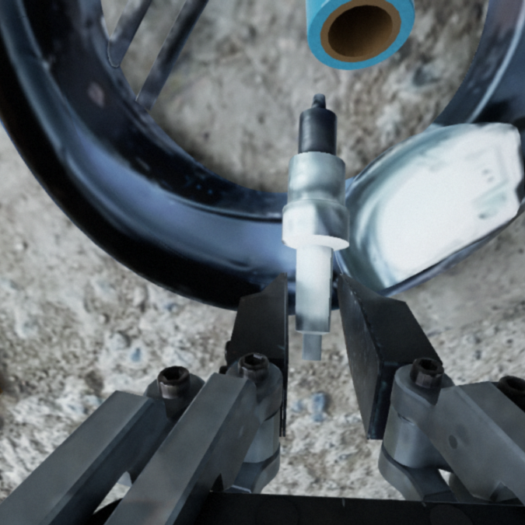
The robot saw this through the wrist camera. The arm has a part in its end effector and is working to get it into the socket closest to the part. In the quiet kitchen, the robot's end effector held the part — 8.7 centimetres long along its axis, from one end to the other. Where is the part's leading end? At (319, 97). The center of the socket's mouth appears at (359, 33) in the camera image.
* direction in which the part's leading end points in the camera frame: [0.03, -0.99, 0.10]
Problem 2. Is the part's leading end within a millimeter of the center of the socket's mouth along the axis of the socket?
no
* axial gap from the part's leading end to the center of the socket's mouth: 28.5 mm
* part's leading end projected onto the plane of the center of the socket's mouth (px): (315, 20)
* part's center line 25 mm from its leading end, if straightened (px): (322, 168)
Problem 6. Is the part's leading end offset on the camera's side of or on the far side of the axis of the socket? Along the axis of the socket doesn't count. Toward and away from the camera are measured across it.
camera's side
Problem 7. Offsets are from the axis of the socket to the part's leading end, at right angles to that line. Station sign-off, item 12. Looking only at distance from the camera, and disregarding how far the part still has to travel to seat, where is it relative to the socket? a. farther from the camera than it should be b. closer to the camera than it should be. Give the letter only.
b
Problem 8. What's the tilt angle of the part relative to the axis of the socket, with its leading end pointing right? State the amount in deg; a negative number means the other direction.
4
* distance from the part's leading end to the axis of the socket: 17.4 mm
